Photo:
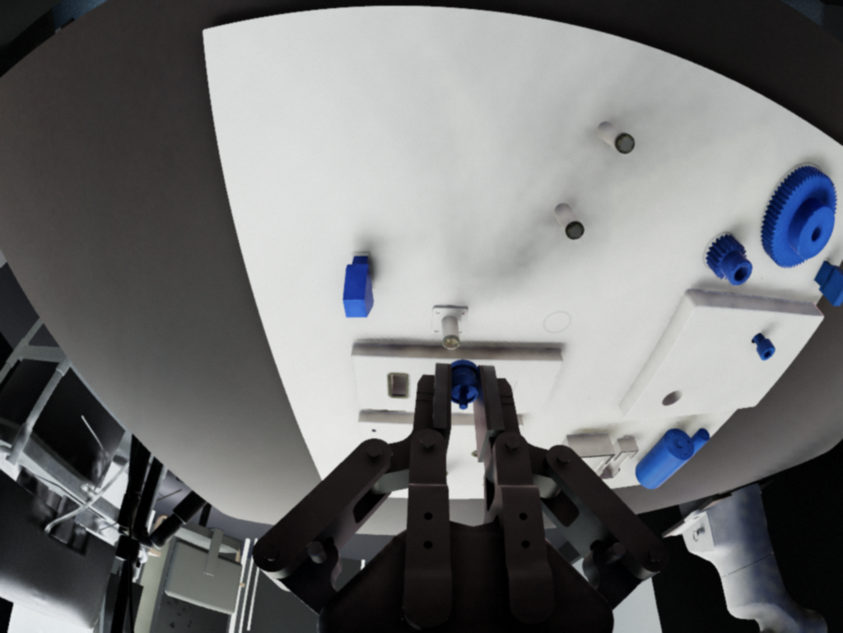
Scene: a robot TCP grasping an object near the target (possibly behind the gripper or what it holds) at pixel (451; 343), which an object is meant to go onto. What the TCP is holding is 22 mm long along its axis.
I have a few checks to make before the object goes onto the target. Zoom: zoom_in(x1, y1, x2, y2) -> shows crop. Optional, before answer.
zoom_in(400, 300, 510, 410)
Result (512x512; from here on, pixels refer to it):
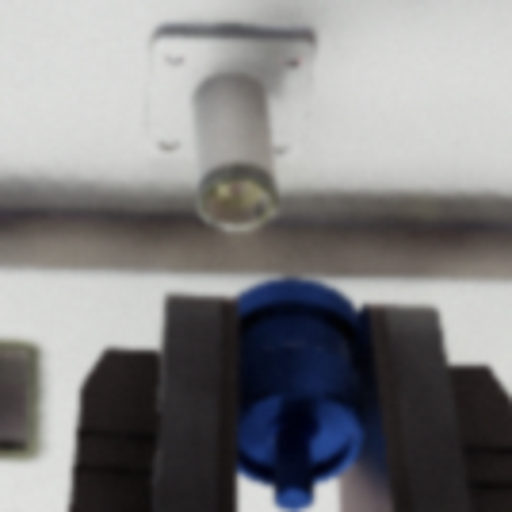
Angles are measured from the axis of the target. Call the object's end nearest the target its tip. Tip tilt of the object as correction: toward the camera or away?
As correction, the tip should be tilted 6° toward the camera.
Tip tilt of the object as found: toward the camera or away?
As found, the tip is tilted 6° away from the camera.
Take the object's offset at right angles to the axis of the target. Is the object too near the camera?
No
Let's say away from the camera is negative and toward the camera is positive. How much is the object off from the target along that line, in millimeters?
-3.2 mm
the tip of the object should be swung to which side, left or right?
left
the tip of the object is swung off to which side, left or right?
right
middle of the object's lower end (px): (289, 327)
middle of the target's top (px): (238, 203)
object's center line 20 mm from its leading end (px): (295, 484)
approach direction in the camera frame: [0.01, -0.67, 0.75]
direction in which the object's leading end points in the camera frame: [0.05, -0.59, 0.81]
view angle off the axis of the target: 46°
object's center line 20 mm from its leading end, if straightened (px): (302, 497)
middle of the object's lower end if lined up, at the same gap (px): (244, 308)
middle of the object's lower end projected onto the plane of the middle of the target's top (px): (281, 222)
